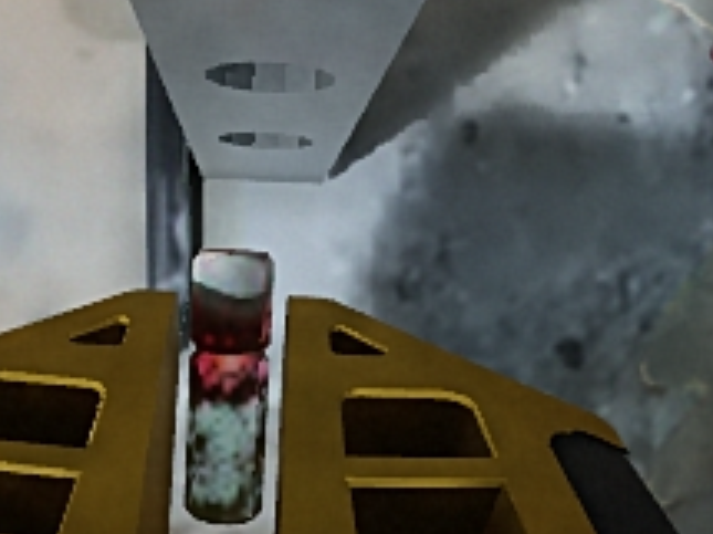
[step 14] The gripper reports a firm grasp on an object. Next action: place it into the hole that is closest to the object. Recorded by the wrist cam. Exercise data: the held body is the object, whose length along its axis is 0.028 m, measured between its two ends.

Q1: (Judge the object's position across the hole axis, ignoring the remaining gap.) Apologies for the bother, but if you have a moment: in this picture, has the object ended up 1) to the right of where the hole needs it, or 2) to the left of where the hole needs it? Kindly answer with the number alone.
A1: 2
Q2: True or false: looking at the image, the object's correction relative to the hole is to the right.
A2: True
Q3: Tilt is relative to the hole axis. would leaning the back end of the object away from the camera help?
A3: no
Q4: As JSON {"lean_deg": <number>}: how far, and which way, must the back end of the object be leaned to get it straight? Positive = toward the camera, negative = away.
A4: {"lean_deg": 7}
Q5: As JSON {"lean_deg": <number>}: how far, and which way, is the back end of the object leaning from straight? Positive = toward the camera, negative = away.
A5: {"lean_deg": -7}
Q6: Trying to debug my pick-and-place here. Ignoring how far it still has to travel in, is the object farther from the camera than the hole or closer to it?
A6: Closer
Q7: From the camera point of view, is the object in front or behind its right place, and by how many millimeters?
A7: In front, 2.4 mm
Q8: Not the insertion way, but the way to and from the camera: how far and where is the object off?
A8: 2.4 mm too close to the camera
